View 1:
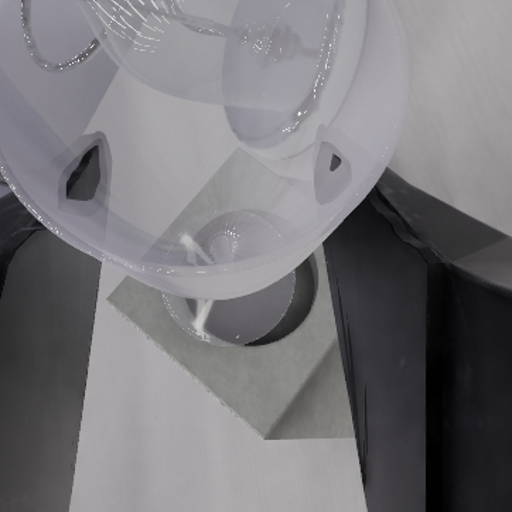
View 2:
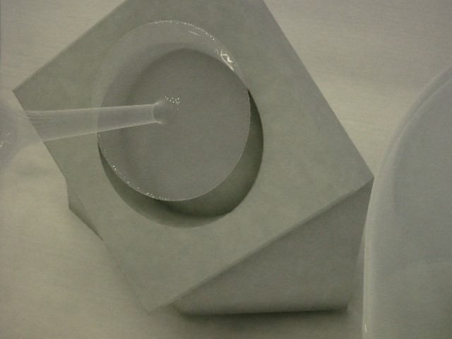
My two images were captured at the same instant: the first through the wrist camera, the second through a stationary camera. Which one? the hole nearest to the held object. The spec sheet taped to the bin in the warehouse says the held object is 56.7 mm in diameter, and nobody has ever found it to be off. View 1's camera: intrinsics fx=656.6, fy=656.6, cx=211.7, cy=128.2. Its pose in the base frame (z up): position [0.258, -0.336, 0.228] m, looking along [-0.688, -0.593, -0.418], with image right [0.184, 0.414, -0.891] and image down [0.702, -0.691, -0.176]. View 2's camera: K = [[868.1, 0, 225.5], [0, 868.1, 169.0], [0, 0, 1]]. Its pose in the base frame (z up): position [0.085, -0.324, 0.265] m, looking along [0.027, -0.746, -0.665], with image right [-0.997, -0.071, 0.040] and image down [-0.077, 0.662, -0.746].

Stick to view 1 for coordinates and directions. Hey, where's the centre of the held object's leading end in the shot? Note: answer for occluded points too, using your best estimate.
(227, 275)
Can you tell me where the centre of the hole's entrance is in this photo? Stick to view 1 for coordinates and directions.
(249, 274)
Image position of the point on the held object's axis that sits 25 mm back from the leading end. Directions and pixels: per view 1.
(225, 266)
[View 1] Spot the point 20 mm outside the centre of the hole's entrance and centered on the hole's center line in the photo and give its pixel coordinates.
(249, 263)
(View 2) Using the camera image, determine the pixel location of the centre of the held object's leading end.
(169, 111)
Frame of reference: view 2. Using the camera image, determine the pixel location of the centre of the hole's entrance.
(177, 139)
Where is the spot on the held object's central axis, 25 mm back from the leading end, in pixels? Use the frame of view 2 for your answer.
(126, 116)
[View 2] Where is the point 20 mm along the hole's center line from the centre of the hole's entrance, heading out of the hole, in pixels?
(150, 146)
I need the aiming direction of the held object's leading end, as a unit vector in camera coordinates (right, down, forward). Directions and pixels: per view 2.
[0.43, -0.12, 0.90]
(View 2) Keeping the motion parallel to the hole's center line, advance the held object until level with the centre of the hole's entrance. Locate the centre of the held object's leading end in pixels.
(179, 109)
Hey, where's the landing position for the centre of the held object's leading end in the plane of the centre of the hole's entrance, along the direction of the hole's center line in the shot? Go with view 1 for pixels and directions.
(227, 279)
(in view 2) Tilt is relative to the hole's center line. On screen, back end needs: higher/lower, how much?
Lower, 2°
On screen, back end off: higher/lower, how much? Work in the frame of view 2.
Higher, 2°
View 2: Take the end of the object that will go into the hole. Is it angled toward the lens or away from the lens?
Toward the lens
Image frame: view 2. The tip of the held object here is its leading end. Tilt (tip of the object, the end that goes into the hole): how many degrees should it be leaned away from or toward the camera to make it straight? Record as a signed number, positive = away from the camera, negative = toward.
4°
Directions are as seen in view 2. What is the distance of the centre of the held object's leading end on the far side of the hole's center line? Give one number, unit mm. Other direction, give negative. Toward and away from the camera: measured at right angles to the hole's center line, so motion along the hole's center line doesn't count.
-3.1
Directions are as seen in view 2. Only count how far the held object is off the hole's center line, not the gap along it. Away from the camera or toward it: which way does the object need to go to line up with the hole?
away
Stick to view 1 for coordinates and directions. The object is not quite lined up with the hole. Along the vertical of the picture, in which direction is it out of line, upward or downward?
Downward
